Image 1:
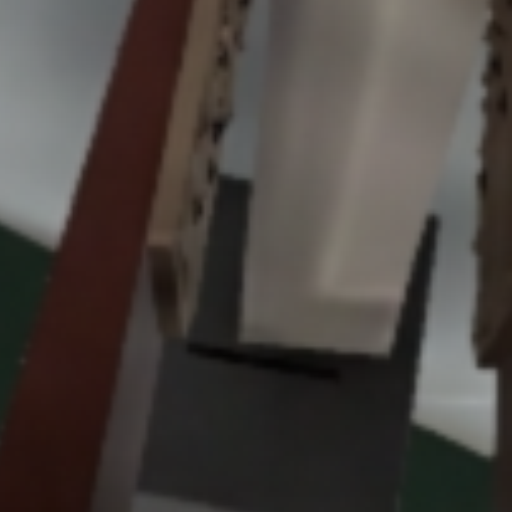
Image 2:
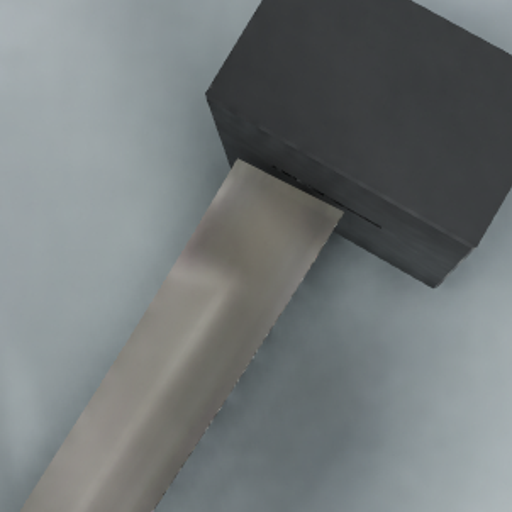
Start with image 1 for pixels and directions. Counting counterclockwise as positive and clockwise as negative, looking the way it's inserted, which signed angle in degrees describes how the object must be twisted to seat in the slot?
-4°

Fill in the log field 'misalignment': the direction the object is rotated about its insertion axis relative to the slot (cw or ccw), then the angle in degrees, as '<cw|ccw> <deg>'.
ccw 4

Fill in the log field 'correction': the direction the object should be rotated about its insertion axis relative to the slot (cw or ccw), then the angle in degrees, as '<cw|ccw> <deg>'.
cw 4

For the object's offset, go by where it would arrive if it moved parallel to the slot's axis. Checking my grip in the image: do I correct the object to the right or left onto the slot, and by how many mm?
Left, 8.5 mm

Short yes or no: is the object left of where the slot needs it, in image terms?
No

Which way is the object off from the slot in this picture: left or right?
right

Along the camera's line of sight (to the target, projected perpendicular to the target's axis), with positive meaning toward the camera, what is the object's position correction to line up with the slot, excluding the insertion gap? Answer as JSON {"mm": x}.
{"mm": 2.7}

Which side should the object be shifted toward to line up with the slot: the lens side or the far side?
the lens side

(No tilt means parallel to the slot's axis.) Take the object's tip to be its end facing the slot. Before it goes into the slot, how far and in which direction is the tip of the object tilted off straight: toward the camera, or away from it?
2° toward the camera
